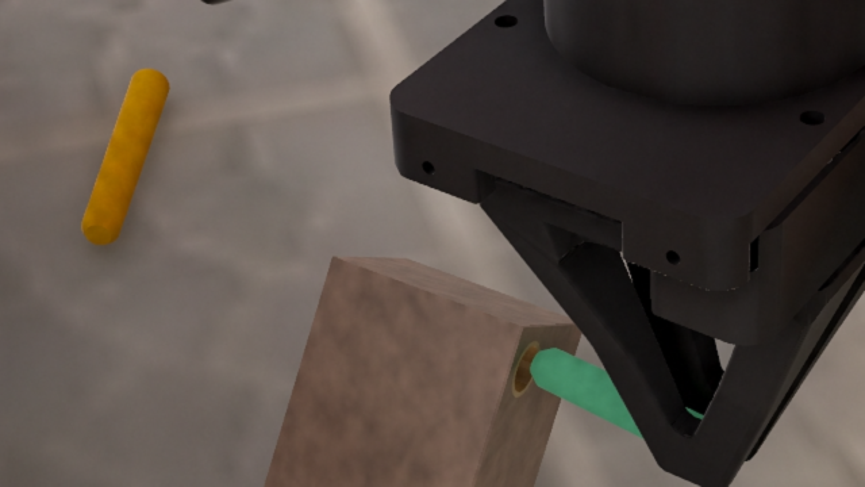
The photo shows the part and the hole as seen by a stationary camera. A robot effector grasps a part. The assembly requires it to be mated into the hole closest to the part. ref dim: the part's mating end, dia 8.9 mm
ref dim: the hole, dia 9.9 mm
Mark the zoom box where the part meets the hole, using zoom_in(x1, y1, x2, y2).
zoom_in(500, 250, 690, 440)
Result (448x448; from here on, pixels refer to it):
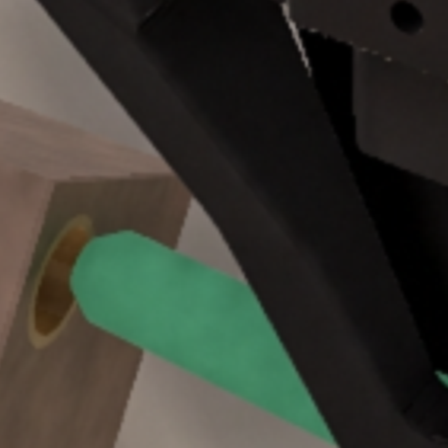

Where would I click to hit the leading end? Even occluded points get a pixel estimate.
[87, 265]

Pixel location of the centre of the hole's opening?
[61, 281]

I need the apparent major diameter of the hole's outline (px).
117

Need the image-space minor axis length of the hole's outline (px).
39

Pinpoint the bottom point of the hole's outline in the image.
[40, 336]

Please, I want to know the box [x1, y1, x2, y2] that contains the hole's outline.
[34, 226, 88, 336]

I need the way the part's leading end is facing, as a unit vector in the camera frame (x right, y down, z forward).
[-0.81, -0.37, 0.46]

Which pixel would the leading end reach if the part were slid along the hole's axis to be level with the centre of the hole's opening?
[75, 260]

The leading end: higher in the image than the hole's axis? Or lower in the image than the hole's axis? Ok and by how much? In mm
2.1 mm higher

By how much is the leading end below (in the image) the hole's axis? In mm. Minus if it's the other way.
-2.1

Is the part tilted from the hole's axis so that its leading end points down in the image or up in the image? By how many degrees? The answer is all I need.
5° up

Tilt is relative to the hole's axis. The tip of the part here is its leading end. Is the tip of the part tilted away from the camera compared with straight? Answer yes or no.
yes

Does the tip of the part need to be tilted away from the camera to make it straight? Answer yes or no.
no
